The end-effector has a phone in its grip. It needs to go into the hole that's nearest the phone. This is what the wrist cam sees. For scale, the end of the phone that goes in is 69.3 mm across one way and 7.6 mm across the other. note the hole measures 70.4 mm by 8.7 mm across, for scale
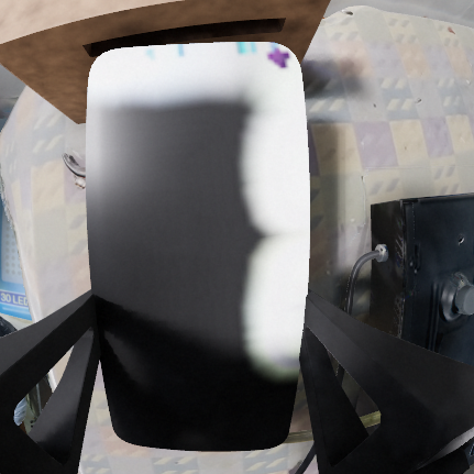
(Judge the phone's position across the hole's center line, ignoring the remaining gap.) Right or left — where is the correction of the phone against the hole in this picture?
Left
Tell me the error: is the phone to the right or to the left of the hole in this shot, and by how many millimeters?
To the right, 3 millimeters
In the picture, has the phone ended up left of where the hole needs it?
No
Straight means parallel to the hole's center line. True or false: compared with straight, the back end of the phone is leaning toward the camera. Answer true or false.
false
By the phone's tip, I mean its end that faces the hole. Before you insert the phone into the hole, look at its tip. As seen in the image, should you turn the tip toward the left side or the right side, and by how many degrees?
The left side, 5.3 degrees
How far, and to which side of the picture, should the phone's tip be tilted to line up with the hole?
5.3° to the left
